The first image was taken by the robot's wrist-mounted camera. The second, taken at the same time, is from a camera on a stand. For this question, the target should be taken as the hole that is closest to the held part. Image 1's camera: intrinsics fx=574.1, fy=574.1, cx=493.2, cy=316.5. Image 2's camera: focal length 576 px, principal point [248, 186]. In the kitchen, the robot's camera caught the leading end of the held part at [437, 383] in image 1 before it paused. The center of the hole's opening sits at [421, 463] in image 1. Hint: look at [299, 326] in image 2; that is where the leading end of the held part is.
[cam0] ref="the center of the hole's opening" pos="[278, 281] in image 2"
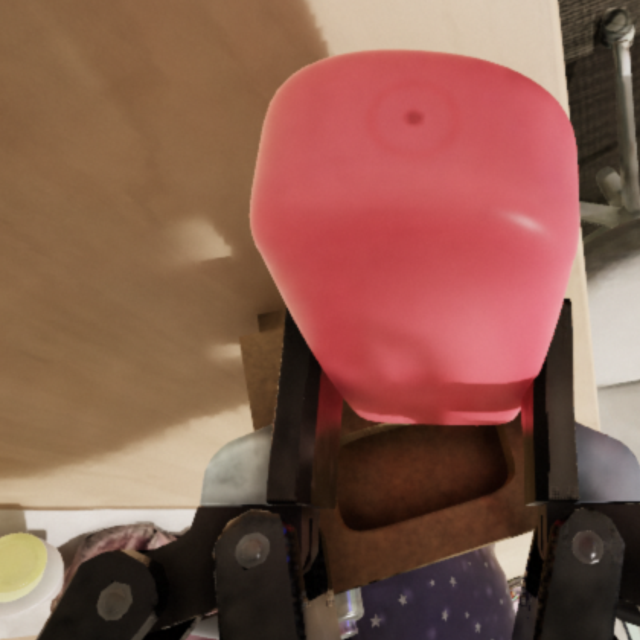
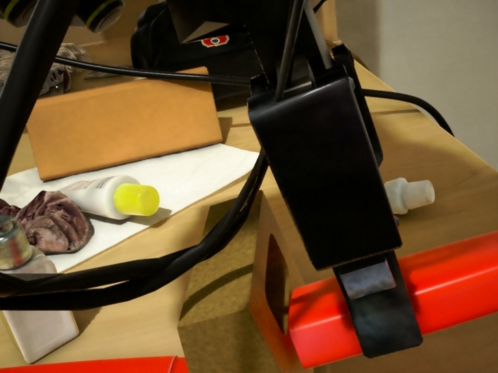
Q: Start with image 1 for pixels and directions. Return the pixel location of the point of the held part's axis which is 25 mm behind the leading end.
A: [435, 358]
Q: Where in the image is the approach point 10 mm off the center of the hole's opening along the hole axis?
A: [422, 458]
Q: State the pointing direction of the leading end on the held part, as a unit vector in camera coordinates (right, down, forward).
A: [-0.07, 0.33, 0.94]
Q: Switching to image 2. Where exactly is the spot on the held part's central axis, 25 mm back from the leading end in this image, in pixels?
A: [359, 308]
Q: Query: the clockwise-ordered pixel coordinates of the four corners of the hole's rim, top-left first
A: [270, 227], [289, 269], [287, 342], [263, 296]
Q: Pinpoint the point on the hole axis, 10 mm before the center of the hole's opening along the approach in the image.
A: [301, 275]
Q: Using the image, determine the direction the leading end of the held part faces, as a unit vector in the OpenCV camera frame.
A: [-0.92, 0.33, 0.21]
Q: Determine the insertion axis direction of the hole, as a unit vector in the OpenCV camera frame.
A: [-0.92, 0.30, 0.26]
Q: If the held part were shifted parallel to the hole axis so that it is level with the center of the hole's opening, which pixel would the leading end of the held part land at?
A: [293, 327]
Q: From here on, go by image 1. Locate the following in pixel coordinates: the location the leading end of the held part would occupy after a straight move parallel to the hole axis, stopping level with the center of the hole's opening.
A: [437, 386]
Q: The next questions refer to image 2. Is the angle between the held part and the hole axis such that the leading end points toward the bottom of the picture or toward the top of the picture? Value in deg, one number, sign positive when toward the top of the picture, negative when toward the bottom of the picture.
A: -2
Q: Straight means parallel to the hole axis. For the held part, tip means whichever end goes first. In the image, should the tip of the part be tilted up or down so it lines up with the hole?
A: up
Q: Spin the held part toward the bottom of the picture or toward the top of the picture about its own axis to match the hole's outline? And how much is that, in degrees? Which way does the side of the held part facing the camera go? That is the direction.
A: 17° down
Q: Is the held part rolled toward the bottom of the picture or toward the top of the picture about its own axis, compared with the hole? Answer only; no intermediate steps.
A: up
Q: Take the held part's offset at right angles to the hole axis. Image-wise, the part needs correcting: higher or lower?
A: Higher
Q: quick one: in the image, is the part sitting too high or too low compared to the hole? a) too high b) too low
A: b
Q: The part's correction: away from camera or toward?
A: Toward the camera.
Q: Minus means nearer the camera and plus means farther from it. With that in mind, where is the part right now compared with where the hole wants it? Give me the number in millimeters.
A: +4.3 mm
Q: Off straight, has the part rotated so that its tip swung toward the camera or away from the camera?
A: Toward the camera
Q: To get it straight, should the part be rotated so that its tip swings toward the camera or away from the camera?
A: Away from the camera
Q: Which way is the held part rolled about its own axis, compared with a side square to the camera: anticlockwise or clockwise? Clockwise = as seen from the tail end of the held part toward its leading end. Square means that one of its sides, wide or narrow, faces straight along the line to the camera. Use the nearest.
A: anticlockwise
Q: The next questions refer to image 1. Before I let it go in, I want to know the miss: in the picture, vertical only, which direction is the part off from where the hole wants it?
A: Up
